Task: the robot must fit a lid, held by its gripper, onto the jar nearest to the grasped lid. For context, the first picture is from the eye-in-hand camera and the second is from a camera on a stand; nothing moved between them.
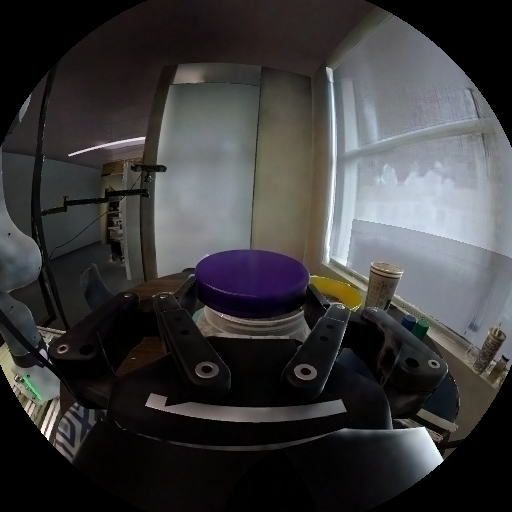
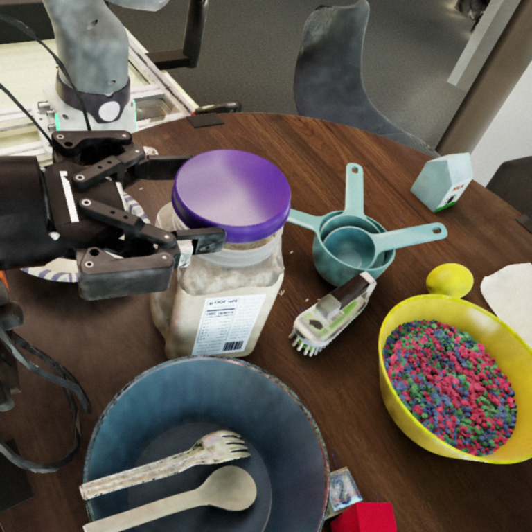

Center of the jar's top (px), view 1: (258, 292)
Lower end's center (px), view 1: (251, 282)
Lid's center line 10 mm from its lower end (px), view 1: (252, 271)
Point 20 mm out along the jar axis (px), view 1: (259, 269)
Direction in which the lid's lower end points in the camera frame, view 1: [-0.06, 0.94, 0.33]
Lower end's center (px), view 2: (231, 199)
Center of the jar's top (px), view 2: (230, 211)
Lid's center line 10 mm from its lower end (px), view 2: (232, 189)
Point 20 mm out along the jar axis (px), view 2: (235, 192)
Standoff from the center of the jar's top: 8.0 mm
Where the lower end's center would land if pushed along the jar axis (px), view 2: (229, 206)
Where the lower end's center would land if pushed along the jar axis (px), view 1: (251, 291)

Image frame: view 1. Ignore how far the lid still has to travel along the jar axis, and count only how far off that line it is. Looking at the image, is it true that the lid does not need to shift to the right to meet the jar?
No

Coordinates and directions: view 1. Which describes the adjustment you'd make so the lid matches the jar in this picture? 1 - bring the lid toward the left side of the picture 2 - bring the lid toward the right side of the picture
2

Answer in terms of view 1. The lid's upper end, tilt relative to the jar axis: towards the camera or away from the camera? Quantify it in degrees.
Towards, 6 degrees

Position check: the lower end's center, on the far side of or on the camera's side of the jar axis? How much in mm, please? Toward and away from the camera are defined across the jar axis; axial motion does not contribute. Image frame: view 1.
Far side, 0.9 mm
